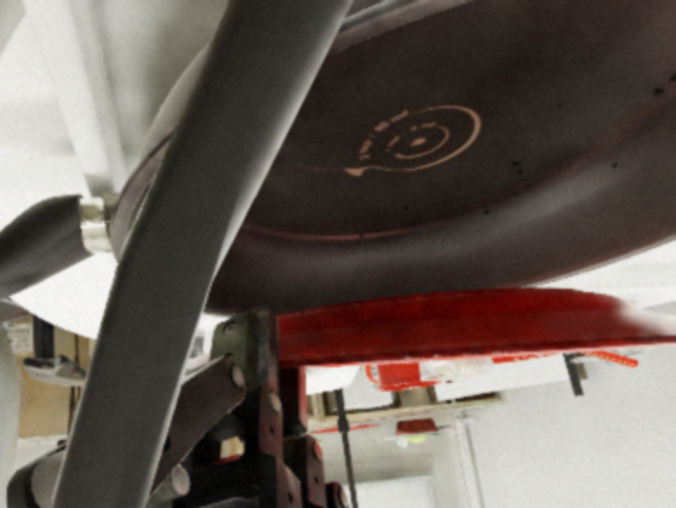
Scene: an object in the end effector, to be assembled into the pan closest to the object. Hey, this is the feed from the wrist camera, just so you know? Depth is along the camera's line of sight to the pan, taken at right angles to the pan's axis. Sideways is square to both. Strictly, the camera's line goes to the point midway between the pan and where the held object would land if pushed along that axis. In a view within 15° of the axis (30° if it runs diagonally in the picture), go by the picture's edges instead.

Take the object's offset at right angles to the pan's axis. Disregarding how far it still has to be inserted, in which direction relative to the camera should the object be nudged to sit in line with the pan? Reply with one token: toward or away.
toward

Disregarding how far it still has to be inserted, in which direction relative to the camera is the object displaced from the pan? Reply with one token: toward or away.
away

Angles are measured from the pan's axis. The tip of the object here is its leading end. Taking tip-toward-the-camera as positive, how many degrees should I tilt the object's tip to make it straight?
-7 degrees

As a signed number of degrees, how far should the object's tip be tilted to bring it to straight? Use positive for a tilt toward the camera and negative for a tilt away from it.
-7°

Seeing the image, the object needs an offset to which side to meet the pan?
The right

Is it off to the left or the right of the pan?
left
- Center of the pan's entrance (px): [434, 238]
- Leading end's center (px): [408, 313]
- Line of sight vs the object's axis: 85 degrees
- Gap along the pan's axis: 32 mm
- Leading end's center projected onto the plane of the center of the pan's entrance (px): [398, 254]
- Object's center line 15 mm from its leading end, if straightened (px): [414, 342]
